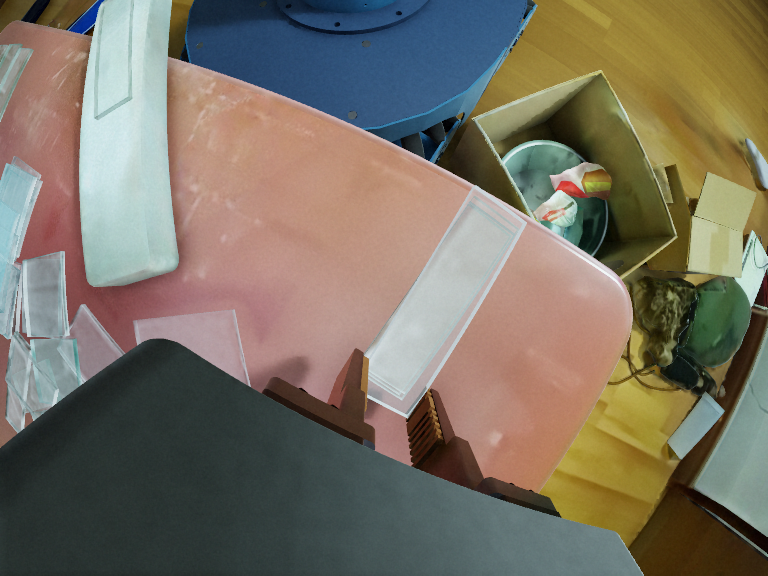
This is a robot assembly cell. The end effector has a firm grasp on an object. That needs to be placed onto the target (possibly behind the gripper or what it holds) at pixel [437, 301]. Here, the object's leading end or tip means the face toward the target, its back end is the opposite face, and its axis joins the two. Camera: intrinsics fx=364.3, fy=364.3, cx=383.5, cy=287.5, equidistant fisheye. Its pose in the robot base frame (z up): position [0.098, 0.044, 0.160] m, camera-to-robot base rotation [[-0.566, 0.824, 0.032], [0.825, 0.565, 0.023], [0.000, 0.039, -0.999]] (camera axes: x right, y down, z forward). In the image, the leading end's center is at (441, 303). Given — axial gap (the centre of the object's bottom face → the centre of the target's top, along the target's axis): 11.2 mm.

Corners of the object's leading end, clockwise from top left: (472, 186), (522, 223), (406, 414), (351, 385)
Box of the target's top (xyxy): [352, 199, 516, 401]
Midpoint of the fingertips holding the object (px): (388, 385)
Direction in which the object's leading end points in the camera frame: [-0.11, -0.09, 0.99]
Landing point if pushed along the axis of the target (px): (437, 301)
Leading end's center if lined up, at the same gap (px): (441, 304)

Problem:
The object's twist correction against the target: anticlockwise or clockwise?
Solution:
The twist correction is clockwise.

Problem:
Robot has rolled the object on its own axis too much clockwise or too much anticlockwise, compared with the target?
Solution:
anticlockwise

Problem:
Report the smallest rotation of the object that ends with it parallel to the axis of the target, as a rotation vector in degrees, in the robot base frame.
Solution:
[7, 1, 0]

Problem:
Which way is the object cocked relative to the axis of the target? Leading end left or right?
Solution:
Left

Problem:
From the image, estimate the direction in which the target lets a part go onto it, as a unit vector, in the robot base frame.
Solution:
[0.00, 0.00, -1.00]

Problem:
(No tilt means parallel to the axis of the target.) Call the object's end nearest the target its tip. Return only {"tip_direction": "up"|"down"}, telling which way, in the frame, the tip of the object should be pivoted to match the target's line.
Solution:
{"tip_direction": "down"}
